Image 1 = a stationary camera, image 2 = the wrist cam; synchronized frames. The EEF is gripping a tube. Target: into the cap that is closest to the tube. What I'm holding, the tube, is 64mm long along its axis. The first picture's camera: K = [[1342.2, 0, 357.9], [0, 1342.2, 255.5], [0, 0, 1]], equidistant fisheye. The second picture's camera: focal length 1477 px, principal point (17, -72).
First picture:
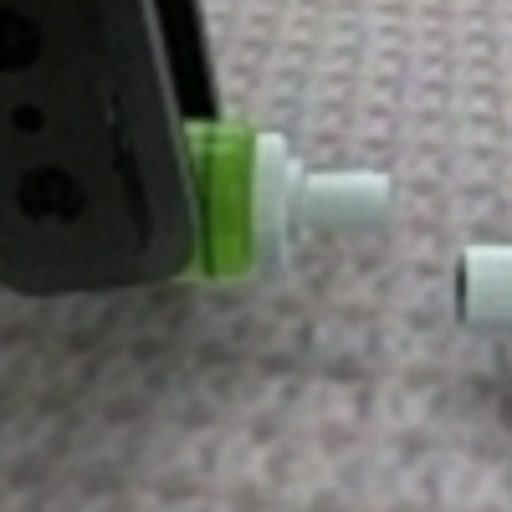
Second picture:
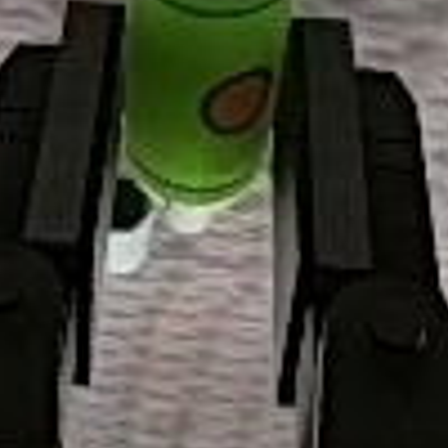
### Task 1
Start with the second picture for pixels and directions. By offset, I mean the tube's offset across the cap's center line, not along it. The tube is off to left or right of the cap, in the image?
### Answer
Right

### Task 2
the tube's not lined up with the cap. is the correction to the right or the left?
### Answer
to the left

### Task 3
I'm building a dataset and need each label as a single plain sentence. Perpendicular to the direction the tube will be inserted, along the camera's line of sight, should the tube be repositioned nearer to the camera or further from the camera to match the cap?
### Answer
It should be repositioned further from the camera.
